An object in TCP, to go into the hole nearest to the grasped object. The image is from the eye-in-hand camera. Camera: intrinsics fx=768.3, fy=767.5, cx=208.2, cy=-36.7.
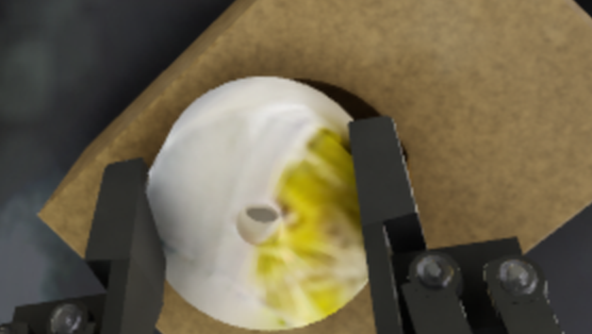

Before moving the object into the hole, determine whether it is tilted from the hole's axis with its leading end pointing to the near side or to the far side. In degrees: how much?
1° to the far side
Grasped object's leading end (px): (268, 177)
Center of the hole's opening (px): (300, 182)
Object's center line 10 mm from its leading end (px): (264, 202)
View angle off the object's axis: 26°
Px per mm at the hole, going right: 5.3
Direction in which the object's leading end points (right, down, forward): [0.16, -0.18, 0.97]
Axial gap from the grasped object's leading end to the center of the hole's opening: 1.1 mm
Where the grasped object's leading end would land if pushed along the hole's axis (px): (269, 174)
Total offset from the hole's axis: 6.0 mm
